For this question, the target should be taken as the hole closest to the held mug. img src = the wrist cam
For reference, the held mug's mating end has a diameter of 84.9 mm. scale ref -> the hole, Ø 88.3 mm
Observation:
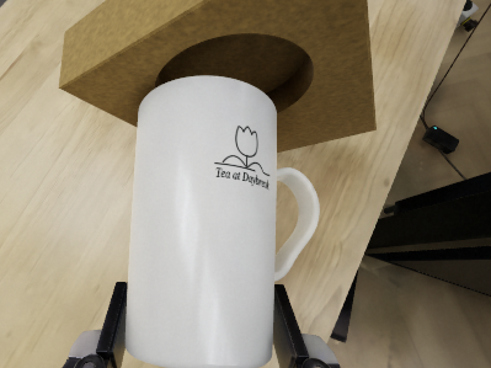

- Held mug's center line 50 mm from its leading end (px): (203, 196)
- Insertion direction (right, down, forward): [-0.03, -0.96, 0.27]
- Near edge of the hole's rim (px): (232, 33)
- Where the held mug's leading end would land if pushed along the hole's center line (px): (205, 108)
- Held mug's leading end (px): (206, 120)
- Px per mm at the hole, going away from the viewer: 1.0
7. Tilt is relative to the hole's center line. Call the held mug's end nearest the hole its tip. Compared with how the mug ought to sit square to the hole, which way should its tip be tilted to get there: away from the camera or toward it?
Toward it
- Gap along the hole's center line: 9 mm
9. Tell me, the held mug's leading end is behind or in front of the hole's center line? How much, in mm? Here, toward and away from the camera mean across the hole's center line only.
Behind, 16 mm
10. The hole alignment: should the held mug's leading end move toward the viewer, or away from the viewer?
Toward
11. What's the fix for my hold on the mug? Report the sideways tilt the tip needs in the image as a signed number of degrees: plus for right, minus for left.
-4°
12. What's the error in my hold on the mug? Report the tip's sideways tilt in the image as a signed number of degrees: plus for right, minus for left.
4°
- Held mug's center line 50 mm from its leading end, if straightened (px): (210, 198)
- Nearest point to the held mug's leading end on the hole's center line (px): (232, 105)
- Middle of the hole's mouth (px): (231, 92)
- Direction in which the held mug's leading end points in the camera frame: [0.05, -0.94, 0.35]
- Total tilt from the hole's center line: 7 degrees
